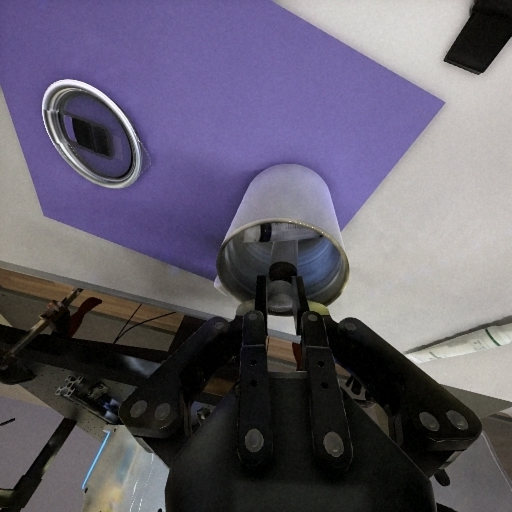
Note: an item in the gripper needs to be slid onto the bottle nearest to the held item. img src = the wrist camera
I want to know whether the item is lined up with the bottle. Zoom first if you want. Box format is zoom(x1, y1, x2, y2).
zoom(250, 250, 350, 350)
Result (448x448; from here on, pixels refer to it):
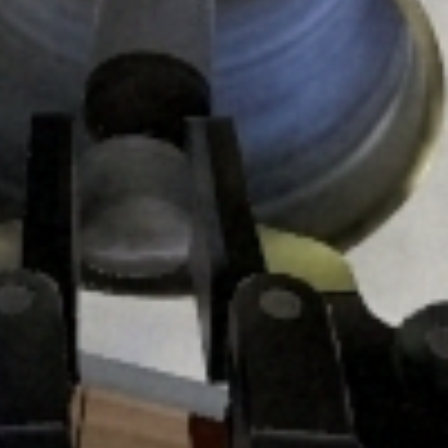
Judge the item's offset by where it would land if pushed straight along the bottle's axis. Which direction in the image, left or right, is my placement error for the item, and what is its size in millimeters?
Left, 1 mm
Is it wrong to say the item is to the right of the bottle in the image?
Yes
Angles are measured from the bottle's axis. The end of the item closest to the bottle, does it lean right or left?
It leans left.
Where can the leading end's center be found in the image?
(132, 177)
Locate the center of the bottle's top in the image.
(142, 155)
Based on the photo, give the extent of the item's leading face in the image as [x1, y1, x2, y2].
[70, 134, 194, 217]
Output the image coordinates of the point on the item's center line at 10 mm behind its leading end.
(134, 223)
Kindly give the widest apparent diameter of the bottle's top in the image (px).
92
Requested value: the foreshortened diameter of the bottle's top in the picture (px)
63
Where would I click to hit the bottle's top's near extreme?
(145, 122)
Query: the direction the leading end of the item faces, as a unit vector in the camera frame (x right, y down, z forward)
[0.04, -0.64, 0.77]
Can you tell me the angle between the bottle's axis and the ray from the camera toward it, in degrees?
46.3
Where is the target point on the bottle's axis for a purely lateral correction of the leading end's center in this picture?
(141, 175)
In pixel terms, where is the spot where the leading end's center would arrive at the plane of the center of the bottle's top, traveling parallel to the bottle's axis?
(134, 157)
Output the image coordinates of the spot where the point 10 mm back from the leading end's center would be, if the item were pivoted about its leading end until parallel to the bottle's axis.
(128, 222)
